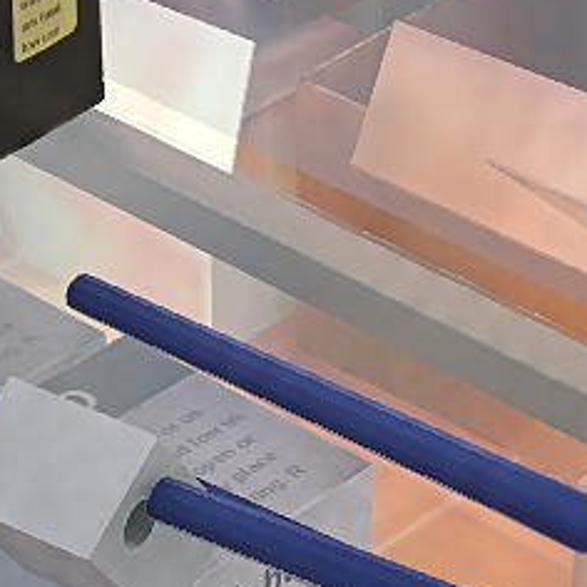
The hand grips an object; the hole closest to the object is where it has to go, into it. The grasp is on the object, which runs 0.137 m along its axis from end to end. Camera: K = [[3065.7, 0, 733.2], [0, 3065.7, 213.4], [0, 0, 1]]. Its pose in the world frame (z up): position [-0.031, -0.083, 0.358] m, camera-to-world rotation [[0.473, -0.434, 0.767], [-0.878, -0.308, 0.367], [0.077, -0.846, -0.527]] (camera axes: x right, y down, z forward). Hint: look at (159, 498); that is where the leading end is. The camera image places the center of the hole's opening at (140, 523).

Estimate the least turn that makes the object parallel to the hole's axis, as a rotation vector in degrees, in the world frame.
[-2, 0, -4]

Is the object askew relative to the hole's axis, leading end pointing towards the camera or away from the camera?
Towards

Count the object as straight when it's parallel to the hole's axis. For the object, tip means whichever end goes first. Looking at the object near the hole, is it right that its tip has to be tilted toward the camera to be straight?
No

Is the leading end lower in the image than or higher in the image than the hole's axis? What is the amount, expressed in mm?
5 mm higher

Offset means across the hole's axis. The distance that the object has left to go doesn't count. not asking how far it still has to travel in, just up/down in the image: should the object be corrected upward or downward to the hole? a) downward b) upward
a

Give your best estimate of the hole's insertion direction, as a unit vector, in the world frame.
[0.00, 1.00, 0.00]

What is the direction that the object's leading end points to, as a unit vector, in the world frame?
[-0.07, 1.00, 0.03]

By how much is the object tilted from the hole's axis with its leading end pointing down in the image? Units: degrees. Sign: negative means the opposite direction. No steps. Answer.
1
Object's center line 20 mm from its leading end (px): (259, 537)
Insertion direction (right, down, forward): [-0.88, -0.31, 0.37]
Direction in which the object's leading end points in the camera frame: [-0.90, -0.31, 0.30]
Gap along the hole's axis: 2 mm
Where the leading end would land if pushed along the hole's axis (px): (149, 493)
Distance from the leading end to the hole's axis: 5 mm
